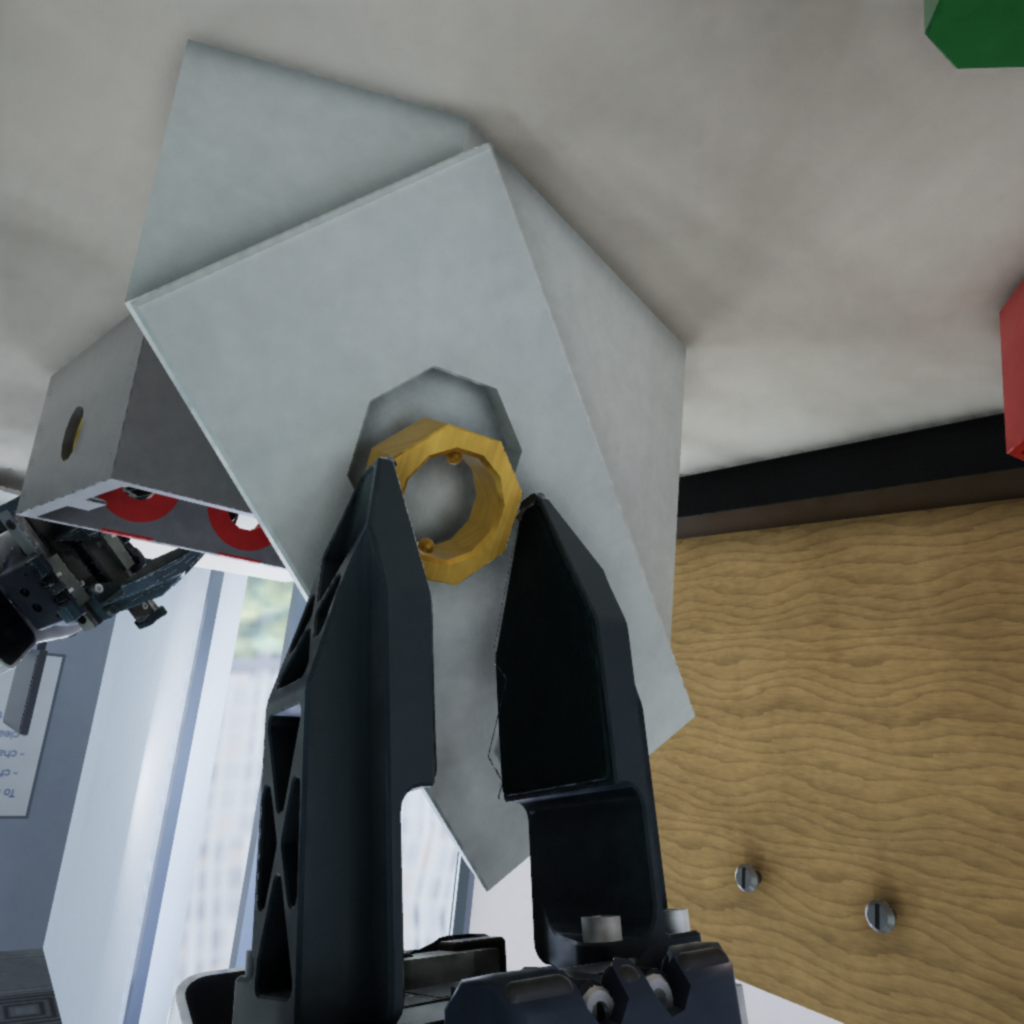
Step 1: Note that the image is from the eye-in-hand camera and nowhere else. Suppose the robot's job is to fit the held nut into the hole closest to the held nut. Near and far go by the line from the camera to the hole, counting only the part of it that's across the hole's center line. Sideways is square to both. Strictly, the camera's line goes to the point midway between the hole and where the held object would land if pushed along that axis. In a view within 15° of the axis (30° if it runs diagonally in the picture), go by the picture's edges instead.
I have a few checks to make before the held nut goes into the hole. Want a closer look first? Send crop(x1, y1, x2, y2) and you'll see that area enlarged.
crop(150, 280, 640, 770)
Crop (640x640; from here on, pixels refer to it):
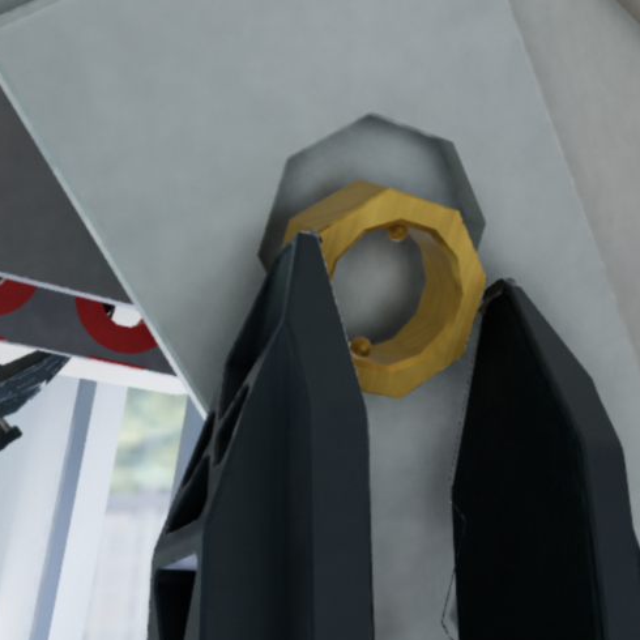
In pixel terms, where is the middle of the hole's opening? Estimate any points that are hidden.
(378, 238)
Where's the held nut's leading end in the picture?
(363, 281)
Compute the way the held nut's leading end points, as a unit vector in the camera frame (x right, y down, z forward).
[-0.52, -0.22, 0.82]
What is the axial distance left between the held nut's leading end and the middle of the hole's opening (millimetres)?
1.7 mm
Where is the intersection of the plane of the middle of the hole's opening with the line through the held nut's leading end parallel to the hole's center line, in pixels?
(358, 279)
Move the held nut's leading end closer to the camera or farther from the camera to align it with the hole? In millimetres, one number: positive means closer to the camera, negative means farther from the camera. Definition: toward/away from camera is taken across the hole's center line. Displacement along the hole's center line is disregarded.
-0.2
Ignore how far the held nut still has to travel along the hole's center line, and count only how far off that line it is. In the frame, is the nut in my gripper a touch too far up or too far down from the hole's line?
down
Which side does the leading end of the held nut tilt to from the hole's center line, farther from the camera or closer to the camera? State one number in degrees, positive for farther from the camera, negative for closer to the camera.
-2
